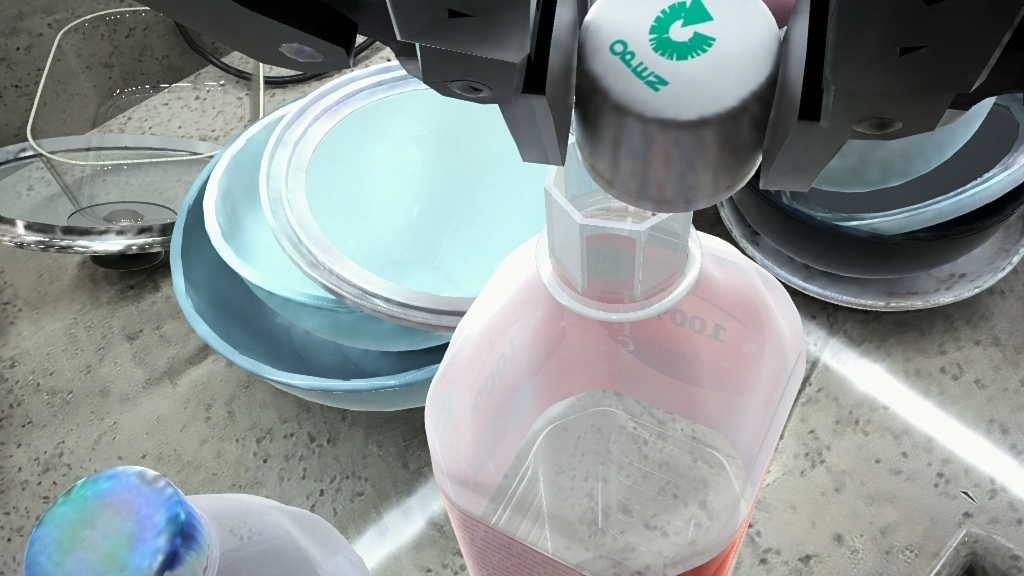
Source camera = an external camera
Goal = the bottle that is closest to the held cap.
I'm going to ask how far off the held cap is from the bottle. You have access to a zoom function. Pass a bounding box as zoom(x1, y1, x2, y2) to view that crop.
zoom(480, 0, 860, 380)
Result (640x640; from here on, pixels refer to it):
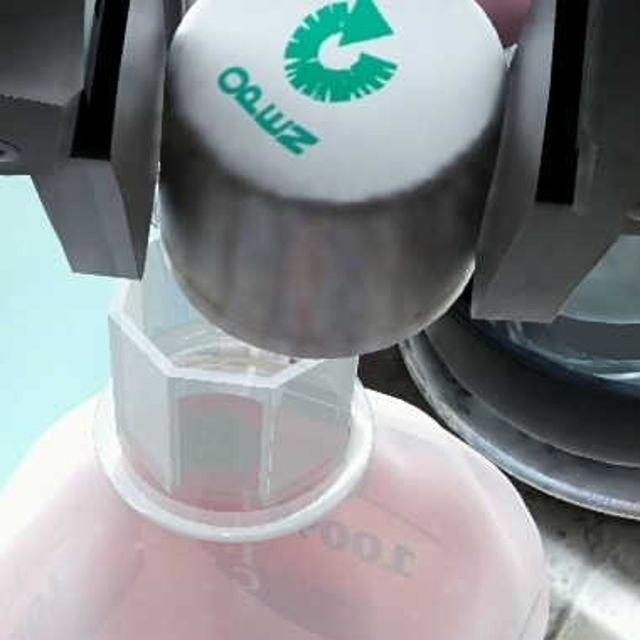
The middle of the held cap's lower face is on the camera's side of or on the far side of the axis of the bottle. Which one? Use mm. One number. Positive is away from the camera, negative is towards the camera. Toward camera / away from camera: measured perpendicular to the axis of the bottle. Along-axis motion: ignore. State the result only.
3.9
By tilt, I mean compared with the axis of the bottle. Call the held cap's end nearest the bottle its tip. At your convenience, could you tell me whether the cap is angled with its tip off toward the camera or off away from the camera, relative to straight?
Away
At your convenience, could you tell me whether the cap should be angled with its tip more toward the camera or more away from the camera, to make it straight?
Toward
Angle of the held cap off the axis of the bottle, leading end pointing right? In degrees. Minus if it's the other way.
-1
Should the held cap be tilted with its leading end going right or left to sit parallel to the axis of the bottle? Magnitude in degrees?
Right, 1°
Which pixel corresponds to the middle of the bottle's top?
[239, 290]
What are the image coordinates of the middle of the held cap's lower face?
[318, 219]
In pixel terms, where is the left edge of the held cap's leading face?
[157, 212]
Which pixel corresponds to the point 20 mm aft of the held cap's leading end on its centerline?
[336, 91]
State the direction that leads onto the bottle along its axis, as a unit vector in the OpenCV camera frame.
[0.08, 0.61, 0.79]
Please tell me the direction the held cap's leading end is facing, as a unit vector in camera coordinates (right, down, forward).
[0.09, 0.41, 0.91]
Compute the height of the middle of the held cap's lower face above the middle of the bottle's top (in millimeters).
6.6 mm
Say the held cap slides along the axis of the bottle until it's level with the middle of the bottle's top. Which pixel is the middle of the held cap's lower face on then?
[314, 266]
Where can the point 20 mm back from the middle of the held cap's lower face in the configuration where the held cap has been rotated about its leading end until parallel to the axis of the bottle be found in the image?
[332, 54]
